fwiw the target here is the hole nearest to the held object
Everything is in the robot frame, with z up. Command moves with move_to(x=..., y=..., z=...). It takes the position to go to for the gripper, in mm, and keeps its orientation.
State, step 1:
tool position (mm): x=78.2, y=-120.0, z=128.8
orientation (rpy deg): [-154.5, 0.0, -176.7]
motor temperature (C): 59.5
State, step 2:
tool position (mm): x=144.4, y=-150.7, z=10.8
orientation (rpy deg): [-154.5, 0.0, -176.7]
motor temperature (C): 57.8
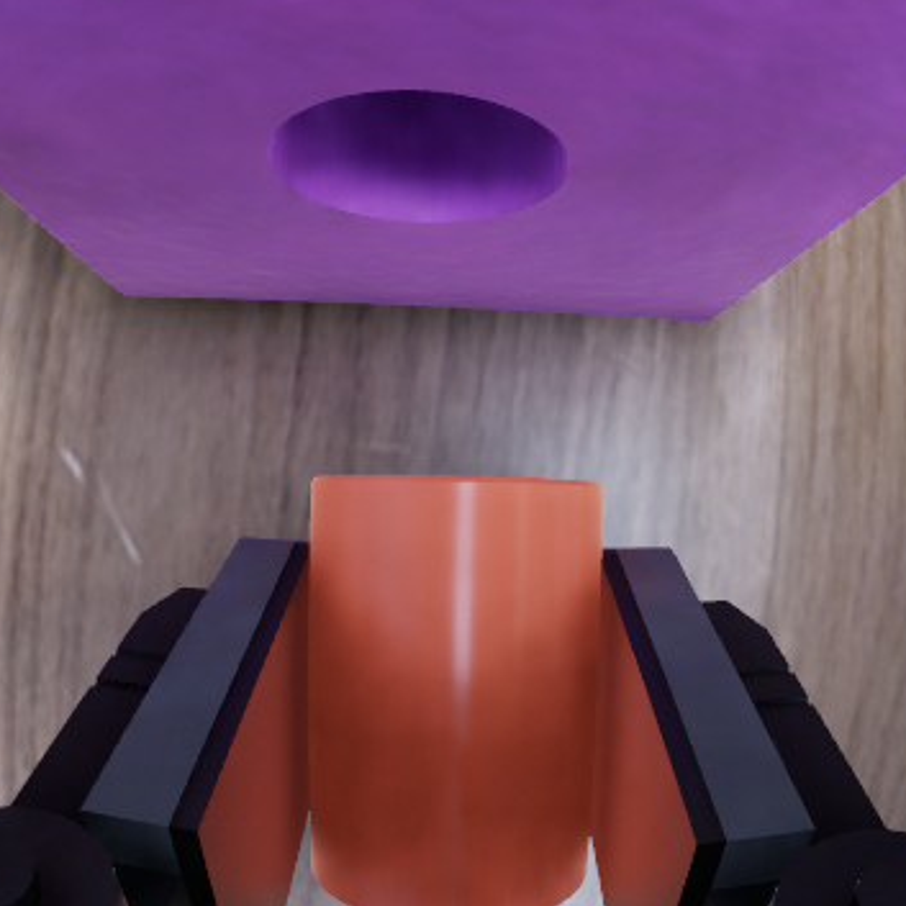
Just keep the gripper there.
move_to(x=144.4, y=-150.7, z=10.8)

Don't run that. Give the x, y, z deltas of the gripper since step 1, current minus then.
x=66.2, y=-30.7, z=-118.0
